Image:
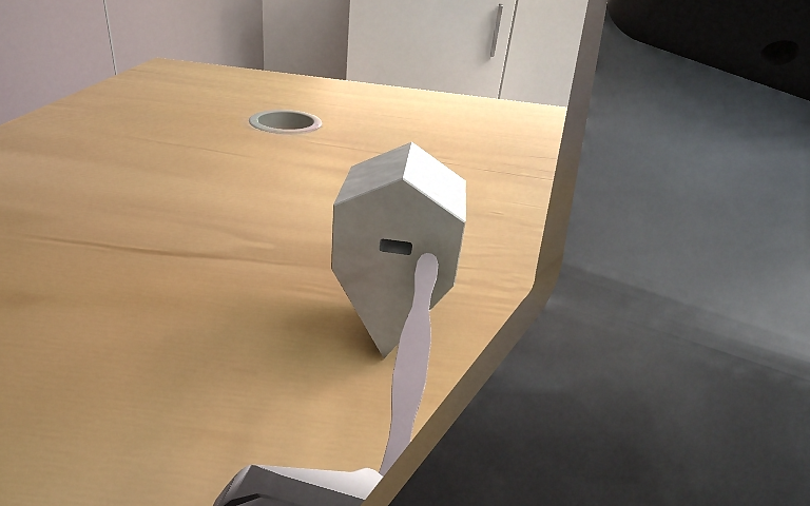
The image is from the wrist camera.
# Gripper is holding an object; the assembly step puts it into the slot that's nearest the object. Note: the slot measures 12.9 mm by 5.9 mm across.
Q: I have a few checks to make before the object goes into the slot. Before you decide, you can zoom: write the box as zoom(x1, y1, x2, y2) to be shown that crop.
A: zoom(370, 180, 520, 330)
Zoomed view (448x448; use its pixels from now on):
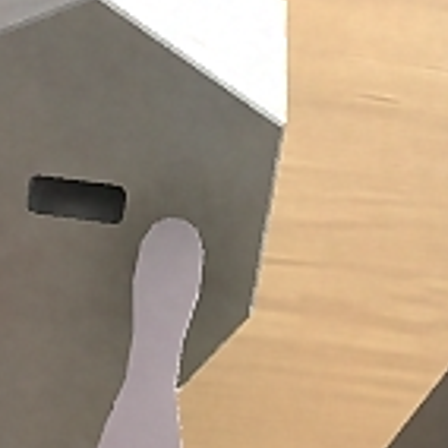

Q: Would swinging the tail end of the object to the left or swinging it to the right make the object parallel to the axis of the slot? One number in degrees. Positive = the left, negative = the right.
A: -1

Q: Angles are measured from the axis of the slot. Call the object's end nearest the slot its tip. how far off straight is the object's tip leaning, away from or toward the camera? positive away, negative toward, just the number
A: -2°

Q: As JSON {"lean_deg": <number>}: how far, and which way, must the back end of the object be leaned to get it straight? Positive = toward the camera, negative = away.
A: {"lean_deg": 2}

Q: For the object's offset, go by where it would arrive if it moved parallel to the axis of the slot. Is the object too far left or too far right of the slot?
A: right

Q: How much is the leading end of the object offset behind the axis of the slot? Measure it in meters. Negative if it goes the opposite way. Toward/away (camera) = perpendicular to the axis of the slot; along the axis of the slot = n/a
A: -0.003

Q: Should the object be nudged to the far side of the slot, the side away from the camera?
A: Yes
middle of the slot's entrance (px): [76, 199]
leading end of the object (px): [176, 219]
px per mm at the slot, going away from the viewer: 6.6
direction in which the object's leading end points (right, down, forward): [0.12, -0.52, 0.84]
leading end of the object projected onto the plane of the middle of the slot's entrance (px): [179, 194]
